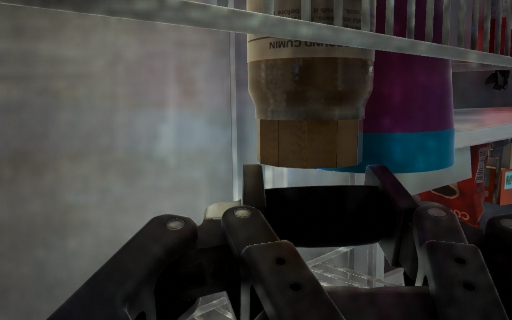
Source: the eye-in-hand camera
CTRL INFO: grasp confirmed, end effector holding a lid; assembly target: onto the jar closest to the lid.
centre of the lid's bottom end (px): [317, 188]
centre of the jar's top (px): [309, 161]
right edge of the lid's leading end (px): [378, 186]
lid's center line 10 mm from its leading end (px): [318, 216]
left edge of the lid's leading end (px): [258, 190]
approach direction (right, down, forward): [-0.01, -0.99, -0.15]
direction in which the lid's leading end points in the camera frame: [-0.03, -0.99, 0.11]
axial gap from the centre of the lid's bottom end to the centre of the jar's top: 10.1 mm
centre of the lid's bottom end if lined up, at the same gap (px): [309, 188]
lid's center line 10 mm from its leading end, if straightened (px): [316, 215]
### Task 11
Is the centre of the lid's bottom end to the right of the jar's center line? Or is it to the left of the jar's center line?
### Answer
right
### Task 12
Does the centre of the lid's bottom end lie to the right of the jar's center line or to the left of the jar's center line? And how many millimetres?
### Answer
3.0 mm right
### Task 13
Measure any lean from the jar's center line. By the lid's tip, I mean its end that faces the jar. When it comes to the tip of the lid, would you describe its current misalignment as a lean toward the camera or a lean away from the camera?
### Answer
Away
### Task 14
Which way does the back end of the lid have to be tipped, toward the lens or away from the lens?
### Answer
Away from the lens
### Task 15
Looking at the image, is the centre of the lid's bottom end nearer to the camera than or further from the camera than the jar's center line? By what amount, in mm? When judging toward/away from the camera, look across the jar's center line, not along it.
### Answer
Hard to tell from this view: somewhere between 4.0 mm nearer and 6.0 mm further. I'd look again from closer, or from another side.
